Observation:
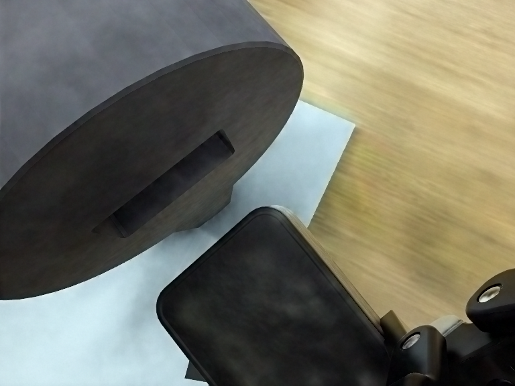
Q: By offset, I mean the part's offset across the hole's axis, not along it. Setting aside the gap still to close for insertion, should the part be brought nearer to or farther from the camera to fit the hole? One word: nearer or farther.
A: farther
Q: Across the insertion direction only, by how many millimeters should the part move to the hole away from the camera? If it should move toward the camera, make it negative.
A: +2 mm
